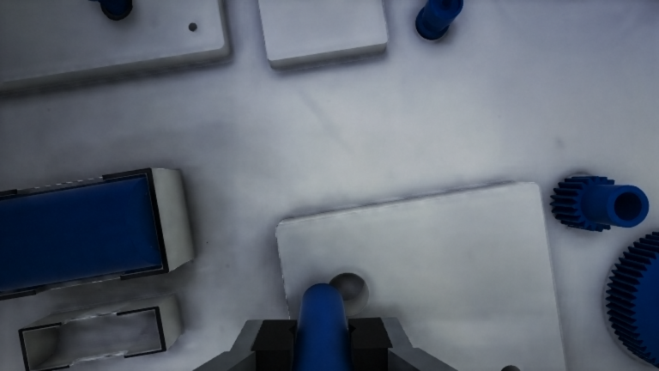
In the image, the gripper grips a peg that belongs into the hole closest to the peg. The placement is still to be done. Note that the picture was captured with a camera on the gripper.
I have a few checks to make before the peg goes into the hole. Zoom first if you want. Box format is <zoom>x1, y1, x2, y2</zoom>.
<zoom>250, 221, 400, 371</zoom>
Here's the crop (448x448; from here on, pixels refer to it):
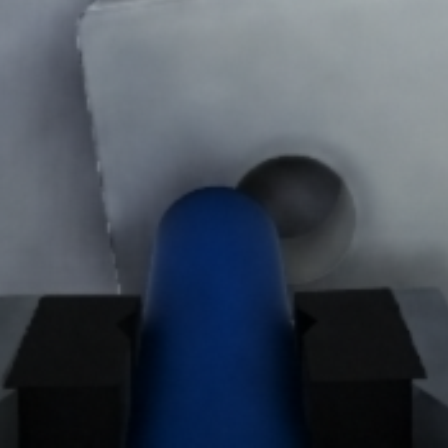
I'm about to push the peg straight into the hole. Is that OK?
Not yet. Tilt the peg's rear end 4° towards the camera, pivoting on its leading end. Shift the peg 10.0 mm right and 1.7 mm towards the camera. Then slide it straight in.
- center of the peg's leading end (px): [216, 244]
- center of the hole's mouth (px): [291, 220]
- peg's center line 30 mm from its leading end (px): [217, 413]
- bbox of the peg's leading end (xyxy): [154, 184, 278, 303]
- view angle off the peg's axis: 28°
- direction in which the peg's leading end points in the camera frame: [-0.03, -0.08, 1.00]
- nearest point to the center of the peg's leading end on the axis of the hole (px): [292, 224]
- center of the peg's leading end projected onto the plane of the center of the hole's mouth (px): [216, 239]
